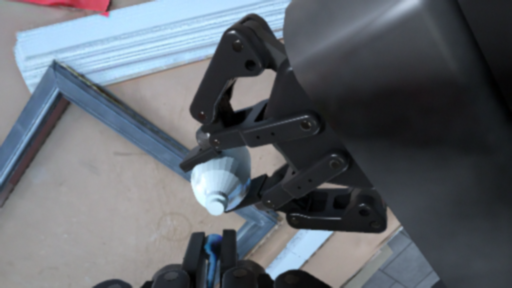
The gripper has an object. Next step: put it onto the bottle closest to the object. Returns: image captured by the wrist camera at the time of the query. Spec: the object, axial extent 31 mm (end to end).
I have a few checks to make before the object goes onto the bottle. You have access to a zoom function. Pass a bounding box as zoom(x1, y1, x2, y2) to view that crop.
zoom(150, 158, 280, 288)
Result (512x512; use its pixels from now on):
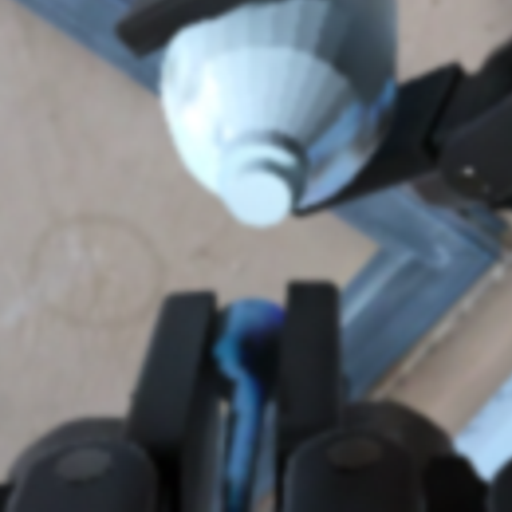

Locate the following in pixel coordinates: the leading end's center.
[252, 343]

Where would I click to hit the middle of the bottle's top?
[259, 199]

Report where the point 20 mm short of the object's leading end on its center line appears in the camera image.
[239, 445]

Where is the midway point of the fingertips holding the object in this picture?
[253, 361]

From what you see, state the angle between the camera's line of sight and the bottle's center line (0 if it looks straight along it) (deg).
32

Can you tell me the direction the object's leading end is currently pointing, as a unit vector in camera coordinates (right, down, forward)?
[-0.05, -0.27, 0.96]

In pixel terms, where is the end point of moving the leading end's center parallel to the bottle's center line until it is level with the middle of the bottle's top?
[263, 254]

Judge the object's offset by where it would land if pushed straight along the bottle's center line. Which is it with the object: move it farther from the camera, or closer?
Move it closer to the camera, 9 mm.

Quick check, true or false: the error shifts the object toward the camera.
False

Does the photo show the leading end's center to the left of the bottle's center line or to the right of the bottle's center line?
Right

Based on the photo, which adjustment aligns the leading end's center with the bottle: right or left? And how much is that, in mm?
2 mm left

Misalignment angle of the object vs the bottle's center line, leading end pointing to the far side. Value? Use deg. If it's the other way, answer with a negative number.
4

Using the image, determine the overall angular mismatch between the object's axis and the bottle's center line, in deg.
4
